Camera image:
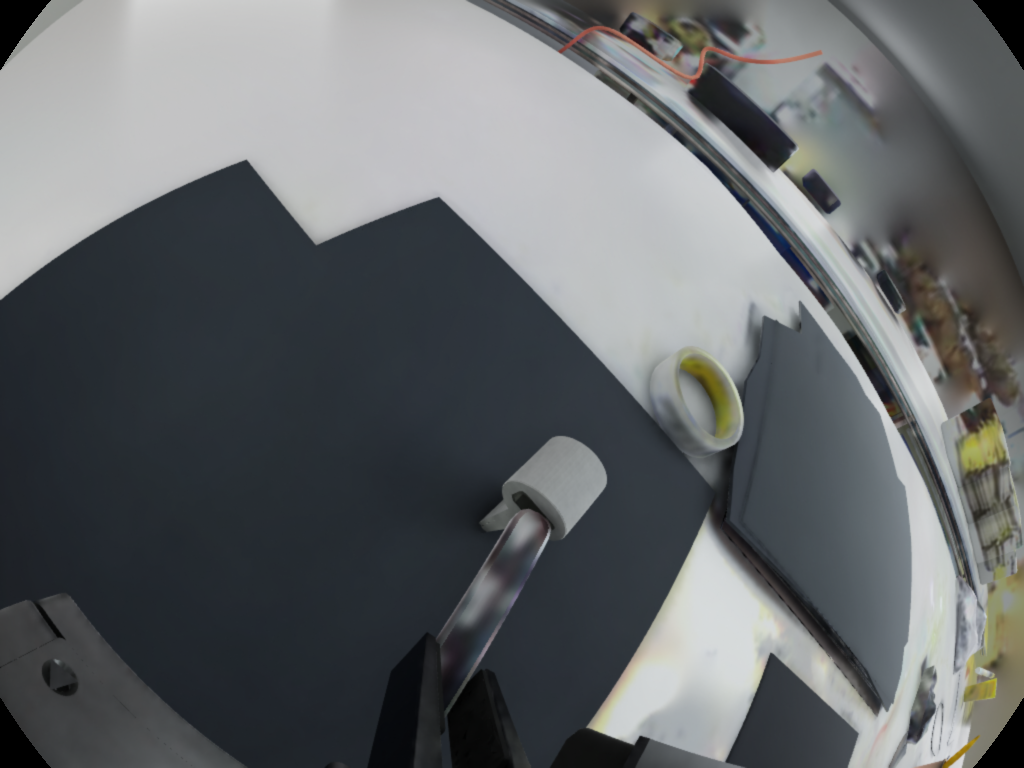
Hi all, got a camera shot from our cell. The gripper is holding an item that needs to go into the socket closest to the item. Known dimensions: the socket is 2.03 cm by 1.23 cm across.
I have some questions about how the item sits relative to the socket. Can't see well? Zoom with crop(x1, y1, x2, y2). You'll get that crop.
crop(380, 430, 590, 640)
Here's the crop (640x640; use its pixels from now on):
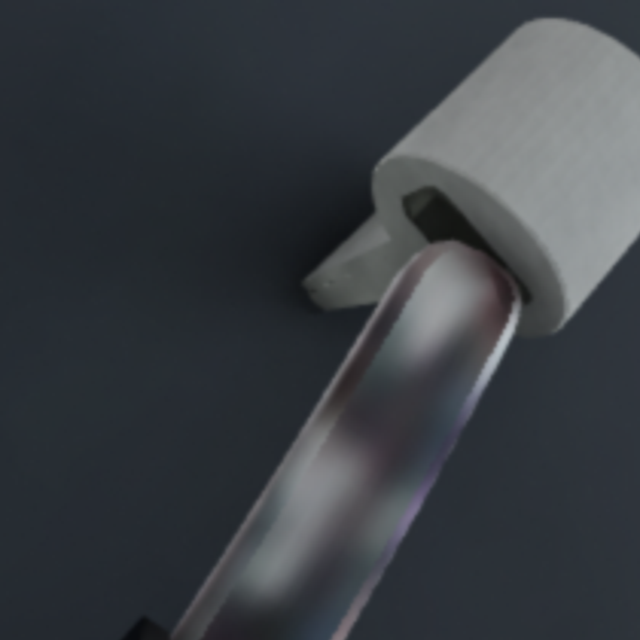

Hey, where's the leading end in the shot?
(478, 261)

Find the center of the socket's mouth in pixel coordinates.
(464, 250)

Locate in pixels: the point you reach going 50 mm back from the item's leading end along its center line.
(311, 550)

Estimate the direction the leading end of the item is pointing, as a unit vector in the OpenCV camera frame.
[0.46, -0.60, 0.65]

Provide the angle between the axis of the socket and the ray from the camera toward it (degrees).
63.7°

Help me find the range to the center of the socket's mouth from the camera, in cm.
19.1 cm

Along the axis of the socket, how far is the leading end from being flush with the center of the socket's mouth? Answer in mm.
1.0 mm

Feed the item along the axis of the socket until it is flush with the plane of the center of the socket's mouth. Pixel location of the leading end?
(482, 257)

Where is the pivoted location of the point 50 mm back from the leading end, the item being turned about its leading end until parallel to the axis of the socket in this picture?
(243, 501)

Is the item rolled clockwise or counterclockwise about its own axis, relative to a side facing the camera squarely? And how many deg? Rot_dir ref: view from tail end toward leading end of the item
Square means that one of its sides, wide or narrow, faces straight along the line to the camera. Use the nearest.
clockwise, 12.0°

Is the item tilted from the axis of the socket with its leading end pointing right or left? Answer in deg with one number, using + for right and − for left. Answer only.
-12.5

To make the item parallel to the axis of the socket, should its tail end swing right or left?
left

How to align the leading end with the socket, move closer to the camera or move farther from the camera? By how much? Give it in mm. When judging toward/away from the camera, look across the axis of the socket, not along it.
farther, 2.5 mm

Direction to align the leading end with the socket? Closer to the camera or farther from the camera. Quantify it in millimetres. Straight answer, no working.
farther, 2.5 mm

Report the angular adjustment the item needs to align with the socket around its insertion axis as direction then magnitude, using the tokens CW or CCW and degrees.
CW 8.8
